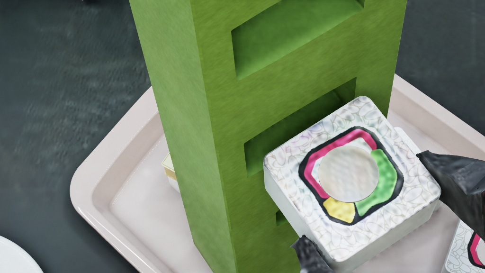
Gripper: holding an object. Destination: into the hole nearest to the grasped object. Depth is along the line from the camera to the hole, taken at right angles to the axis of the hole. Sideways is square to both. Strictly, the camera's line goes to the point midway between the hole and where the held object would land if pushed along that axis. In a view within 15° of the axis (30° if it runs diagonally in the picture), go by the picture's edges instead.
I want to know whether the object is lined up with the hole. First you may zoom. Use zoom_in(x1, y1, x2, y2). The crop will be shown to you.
zoom_in(170, 3, 440, 273)
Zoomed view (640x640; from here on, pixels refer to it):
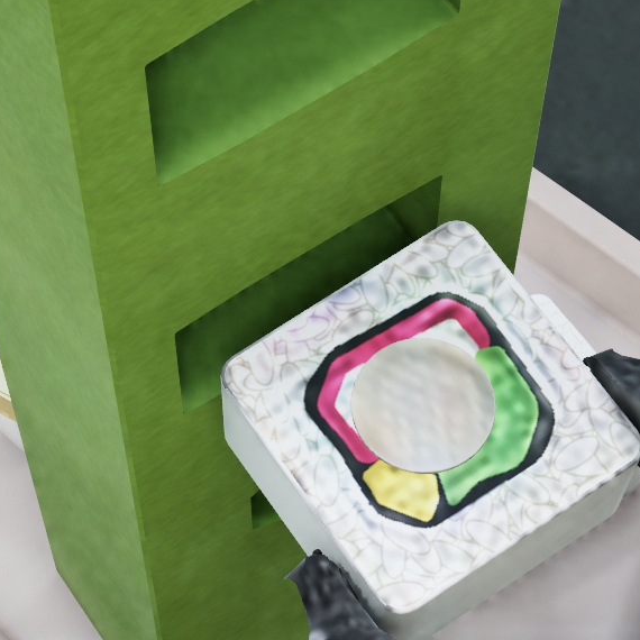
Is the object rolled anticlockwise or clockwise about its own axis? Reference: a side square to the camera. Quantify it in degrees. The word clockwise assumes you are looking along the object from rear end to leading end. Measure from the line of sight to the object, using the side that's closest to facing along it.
15° clockwise
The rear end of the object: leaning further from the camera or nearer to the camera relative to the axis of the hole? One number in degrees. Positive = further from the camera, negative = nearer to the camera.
+5
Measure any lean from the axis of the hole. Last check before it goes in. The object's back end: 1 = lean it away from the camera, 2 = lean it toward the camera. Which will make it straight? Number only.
2
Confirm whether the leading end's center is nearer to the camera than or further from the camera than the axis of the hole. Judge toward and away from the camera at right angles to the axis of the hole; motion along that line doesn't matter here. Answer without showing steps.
Nearer
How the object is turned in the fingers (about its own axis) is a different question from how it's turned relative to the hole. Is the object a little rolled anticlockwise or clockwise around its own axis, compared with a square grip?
Clockwise
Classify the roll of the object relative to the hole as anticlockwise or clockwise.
Anticlockwise
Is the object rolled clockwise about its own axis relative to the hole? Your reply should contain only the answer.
No
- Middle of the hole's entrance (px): (310, 297)
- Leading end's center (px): (336, 320)
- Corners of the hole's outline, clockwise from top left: (173, 330), (442, 170), (432, 266), (183, 417)
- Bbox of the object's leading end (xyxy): [213, 212, 459, 425]
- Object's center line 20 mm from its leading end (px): (430, 446)
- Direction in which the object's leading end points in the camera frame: [-0.55, -0.76, 0.35]
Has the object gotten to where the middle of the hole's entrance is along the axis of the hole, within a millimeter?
No
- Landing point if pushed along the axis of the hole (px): (308, 285)
